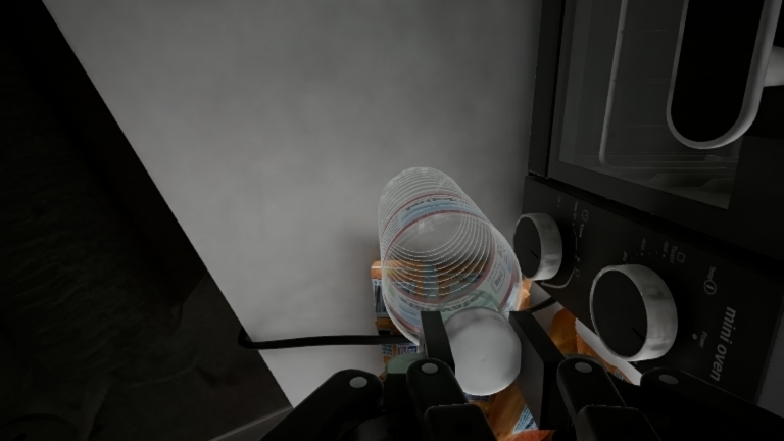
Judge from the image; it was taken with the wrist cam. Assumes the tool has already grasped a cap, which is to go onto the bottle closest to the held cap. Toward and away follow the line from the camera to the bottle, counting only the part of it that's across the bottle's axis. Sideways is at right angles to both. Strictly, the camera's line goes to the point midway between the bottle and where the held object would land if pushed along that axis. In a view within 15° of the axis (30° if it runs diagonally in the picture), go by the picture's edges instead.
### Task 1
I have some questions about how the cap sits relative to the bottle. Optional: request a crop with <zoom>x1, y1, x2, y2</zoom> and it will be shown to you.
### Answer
<zoom>390, 240, 550, 400</zoom>
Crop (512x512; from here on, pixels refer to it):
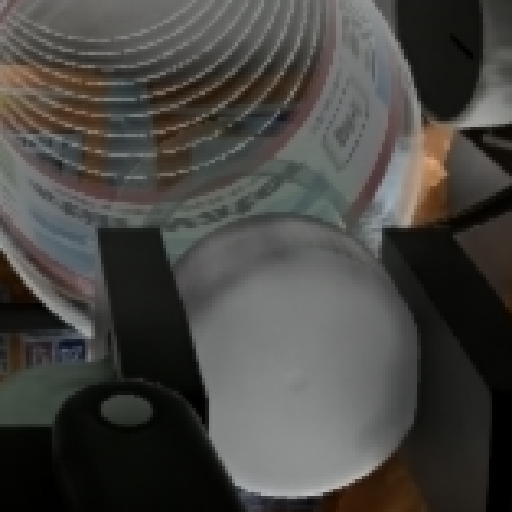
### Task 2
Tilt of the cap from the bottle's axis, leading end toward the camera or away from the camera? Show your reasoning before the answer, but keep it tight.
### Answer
If it were straight, the cap would be seen about 34° from end-on
It's seen about 28° from end-on
Its back end leans 34 - 28 = 6° toward the camera, so its leading end points away from the camera
Answer: Away
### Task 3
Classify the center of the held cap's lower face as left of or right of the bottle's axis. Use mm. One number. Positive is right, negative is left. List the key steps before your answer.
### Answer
Leading end at (275, 332), bottle at (251, 271)
Gap along the axis ≈ 13.1 mm
Pushed straight on, it lands at (250, 271)
Its miss has a component of 0.9 px left
Scale that way ≈ 8.62 px/mm
Offset = 0.9 / 8.62 = 0.1 mm
Answer: -0.1
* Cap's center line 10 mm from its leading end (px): (294, 376)
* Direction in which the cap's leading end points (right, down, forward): [-0.02, -0.18, 0.98]
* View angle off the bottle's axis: 32°
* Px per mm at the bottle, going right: 8.6
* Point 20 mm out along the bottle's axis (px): (291, 368)
